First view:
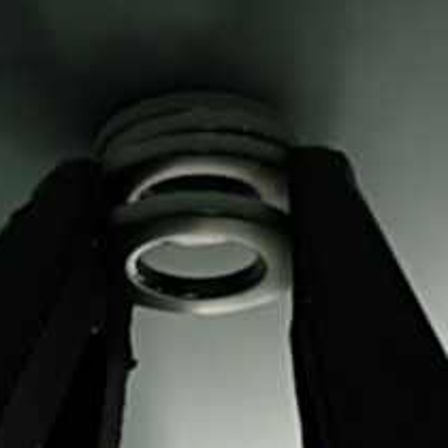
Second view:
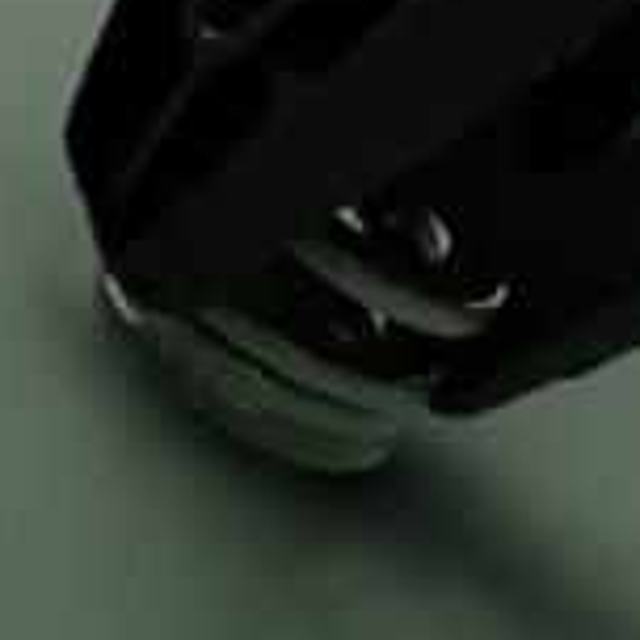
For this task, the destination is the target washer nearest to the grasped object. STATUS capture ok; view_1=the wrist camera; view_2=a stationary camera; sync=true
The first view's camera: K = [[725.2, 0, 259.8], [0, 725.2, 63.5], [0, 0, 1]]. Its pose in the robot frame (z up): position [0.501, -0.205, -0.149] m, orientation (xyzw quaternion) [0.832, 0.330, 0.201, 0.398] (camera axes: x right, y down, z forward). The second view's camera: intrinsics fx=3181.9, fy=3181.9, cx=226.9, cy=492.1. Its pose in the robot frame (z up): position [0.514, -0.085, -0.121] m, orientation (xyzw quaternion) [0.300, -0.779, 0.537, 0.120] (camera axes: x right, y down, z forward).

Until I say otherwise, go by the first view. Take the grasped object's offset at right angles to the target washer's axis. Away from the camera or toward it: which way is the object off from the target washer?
toward
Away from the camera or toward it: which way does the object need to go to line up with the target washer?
away
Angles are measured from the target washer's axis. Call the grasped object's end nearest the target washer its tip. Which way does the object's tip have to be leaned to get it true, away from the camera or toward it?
Toward
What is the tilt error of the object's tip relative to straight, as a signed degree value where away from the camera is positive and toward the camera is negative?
+4.9°
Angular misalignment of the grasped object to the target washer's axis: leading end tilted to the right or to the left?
Right
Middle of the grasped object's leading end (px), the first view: [198, 249]
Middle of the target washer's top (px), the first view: [198, 204]
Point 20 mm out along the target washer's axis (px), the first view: [203, 441]
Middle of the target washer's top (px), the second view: [299, 276]
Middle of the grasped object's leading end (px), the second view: [346, 216]
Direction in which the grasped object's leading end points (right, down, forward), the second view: [-0.56, 0.70, 0.44]
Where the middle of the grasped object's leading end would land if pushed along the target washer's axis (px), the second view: [303, 282]
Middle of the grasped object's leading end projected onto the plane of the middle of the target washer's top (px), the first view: [197, 201]
